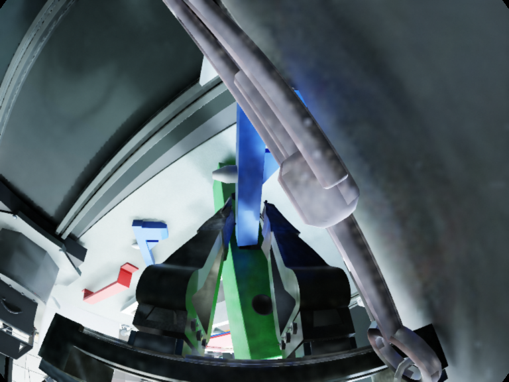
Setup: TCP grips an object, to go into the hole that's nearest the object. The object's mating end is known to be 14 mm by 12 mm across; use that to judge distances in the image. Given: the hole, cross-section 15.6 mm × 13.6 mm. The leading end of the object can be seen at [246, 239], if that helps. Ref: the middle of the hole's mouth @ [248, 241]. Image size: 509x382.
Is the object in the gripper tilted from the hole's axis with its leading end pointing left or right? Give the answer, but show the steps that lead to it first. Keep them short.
Leading end at [246, 239]
50 mm back along its center line: [248, 179]
If it were straight, that would be at [270, 185]
The difference has a component of 22.3 px left
At about 1.73 px/mm, that's 22.3 / 1.73 = 12.9 mm
Its tail end leans asin(12.9 / 50) = 15° that way, so its leading end points right
So: right
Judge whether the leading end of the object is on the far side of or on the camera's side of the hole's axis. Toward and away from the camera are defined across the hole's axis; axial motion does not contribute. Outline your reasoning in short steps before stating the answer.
Leading end at [246, 239], hole at [248, 241]
Gap along the axis ≈ 4.8 mm
Pushed straight in, it lands at [244, 243]
Its miss has a component of 3.3 px towards the camera
Scale that way ≈ 1.01 px/mm
Offset = 3.3 / 1.01 = 3.3 mm
So: camera's side
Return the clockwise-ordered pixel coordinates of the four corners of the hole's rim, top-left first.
[236, 234], [256, 235], [259, 249], [239, 248]
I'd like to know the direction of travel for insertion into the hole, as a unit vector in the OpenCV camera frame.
[-0.30, 0.76, 0.58]
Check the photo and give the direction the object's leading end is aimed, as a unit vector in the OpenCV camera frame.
[-0.05, 0.84, 0.55]
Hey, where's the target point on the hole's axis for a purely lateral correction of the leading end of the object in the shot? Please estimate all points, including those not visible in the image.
[250, 237]
